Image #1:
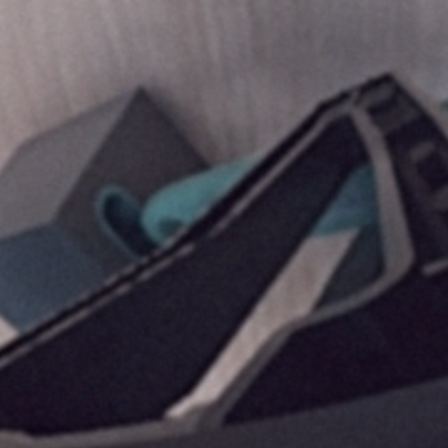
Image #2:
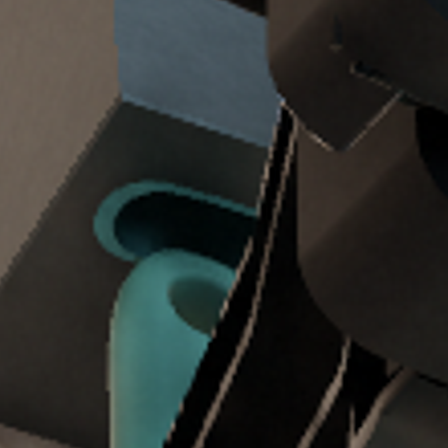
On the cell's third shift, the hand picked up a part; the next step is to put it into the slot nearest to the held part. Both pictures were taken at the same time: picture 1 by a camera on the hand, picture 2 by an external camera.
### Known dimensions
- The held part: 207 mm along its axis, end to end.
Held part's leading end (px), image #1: (153, 229)
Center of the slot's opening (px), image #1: (137, 232)
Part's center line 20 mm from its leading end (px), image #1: (234, 209)
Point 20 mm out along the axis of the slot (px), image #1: (216, 209)
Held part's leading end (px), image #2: (188, 267)
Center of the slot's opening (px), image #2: (212, 243)
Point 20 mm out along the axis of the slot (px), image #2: (229, 407)
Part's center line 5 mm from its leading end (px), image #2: (192, 305)
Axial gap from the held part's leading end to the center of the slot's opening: 2.0 mm
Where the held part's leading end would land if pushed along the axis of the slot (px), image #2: (186, 251)
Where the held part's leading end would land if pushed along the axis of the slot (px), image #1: (146, 231)
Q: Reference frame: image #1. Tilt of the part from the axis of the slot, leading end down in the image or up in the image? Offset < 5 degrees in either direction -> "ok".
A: ok
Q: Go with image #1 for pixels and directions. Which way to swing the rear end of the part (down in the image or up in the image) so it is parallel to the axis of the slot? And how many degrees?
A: 2 degrees up
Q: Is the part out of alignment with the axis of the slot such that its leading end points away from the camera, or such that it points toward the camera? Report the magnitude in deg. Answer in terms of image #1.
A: 1 degree away
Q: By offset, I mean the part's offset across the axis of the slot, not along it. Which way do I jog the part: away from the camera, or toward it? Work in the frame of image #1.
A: toward
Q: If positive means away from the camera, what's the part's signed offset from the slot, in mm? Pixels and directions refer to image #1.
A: +2.2 mm
